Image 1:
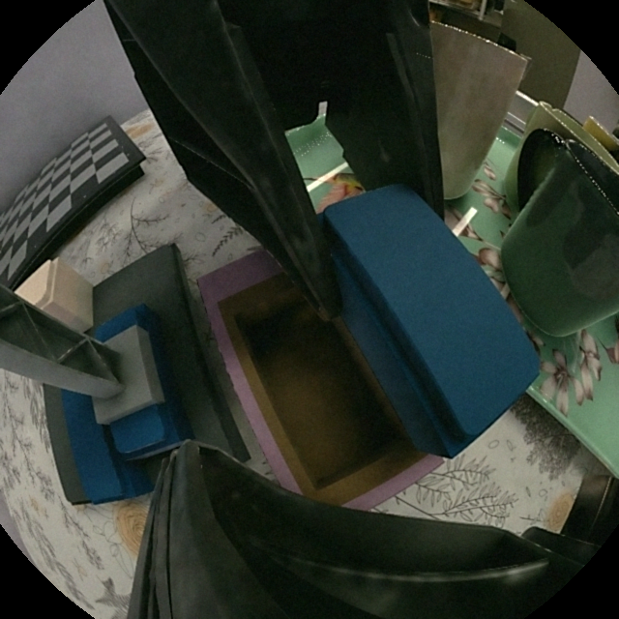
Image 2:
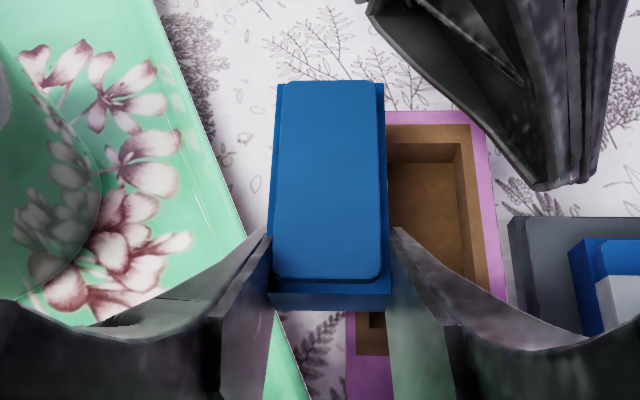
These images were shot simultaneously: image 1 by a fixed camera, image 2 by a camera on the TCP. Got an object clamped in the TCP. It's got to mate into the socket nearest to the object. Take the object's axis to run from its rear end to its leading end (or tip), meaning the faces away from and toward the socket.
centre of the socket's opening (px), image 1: [317, 378]
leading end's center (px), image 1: [406, 323]
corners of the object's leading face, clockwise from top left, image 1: [307, 260], [388, 227], [497, 387], [417, 451]
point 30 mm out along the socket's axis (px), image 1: [317, 357]
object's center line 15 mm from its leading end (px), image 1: [425, 301]
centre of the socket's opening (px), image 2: [418, 228]
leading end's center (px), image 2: [330, 207]
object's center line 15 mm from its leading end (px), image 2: [328, 184]
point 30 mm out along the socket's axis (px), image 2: [432, 187]
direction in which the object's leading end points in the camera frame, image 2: [0.04, 0.42, 0.90]
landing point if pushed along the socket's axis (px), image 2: [331, 226]
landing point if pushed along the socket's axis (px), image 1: [392, 339]

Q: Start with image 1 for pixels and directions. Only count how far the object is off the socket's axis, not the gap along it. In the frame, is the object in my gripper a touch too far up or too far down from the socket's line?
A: up

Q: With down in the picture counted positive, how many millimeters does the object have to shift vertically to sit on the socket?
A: 12.4 mm

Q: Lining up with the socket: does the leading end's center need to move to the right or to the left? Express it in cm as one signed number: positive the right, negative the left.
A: -2.59

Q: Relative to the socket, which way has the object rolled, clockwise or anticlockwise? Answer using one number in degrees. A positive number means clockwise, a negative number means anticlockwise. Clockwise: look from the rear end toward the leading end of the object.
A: 0
